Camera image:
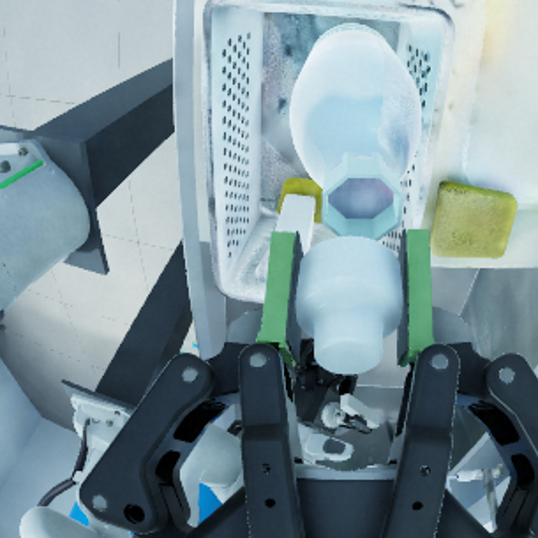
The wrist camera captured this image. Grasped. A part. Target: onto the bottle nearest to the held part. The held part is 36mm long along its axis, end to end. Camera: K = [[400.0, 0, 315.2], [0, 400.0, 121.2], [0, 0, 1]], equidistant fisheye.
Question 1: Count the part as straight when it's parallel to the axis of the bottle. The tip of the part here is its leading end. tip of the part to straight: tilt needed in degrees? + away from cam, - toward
+3°
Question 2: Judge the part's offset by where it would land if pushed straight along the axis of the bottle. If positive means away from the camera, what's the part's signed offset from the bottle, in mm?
+19 mm
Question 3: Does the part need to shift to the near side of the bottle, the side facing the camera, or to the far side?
near
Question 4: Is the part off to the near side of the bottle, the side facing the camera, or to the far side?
far
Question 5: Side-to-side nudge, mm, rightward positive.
5 mm
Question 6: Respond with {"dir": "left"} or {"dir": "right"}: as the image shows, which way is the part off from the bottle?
{"dir": "left"}
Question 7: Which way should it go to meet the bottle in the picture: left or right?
Right
